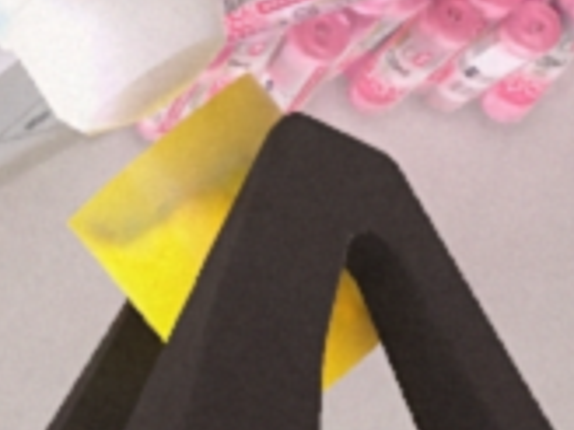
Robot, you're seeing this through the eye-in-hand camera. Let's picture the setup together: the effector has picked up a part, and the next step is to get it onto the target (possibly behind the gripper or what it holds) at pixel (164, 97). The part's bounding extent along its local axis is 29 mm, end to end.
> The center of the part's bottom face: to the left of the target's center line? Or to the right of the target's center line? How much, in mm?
4 mm left
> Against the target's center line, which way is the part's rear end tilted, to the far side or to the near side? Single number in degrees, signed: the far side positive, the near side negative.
5.5
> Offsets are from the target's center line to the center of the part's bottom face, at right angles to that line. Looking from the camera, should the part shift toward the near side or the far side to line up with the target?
Near side
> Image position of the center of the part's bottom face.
[159, 147]
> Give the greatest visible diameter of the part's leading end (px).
236
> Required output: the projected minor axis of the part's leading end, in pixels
11
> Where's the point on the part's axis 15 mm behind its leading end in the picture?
[248, 254]
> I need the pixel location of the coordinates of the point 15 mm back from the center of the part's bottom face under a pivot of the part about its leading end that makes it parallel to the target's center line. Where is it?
[237, 262]
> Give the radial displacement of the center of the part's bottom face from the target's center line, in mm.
7
